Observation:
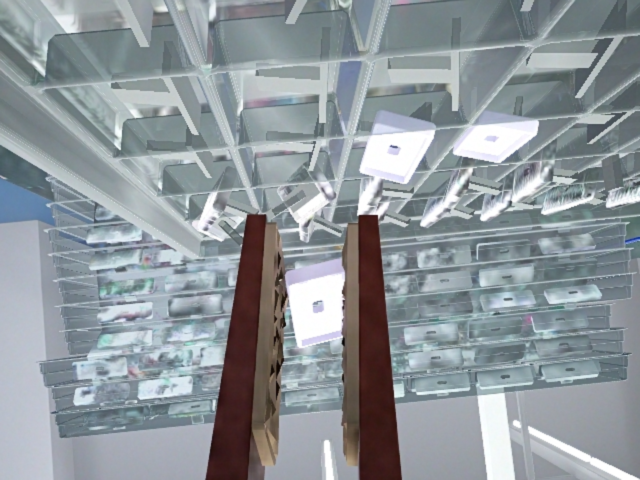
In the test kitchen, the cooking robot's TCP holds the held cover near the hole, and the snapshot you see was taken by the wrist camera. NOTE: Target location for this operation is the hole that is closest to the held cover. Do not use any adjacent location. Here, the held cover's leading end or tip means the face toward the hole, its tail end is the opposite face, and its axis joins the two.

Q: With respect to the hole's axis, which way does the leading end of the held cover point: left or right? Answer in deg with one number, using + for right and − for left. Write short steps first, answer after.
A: Leading end at (316, 300)
10 mm back along its center line: (328, 342)
If it were straight, that would be at (321, 346)
The difference has a component of 7.2 px right
At about 4.65 px/mm, that's 7.2 / 4.65 = 1.5 mm
Its tail end leans asin(1.5 / 10) = 9° that way, so its leading end points left
So: -9

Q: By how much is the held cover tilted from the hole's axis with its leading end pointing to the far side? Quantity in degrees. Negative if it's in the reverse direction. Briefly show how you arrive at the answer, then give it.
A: If it were straight, the held cover would be seen about 88° from end-on
It's seen about 66° from end-on
Its tail end leans 88 - 66 = 22° to the near side, so its leading end points to the far side
So: 22

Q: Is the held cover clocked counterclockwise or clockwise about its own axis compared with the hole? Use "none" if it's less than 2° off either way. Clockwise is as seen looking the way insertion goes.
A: none

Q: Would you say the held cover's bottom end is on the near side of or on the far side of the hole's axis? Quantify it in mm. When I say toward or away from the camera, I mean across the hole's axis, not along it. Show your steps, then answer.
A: Leading end at (316, 300), hole at (292, 166)
Gap along the axis ≈ 29.8 mm
Pushed straight in, it lands at (303, 167)
Its miss has a component of 2.1 px to the far side
Scale that way ≈ 0.94 px/mm
Offset = 2.1 / 0.94 = 2.2 mm
So: 2.2 mm to the far side

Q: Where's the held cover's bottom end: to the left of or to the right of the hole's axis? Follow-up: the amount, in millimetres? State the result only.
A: 2.3 mm right

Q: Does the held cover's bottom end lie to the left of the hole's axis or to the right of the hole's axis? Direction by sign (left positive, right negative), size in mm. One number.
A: -2.3
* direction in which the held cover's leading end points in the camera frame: [-0.25, -0.85, 0.47]
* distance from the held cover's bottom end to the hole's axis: 3.2 mm
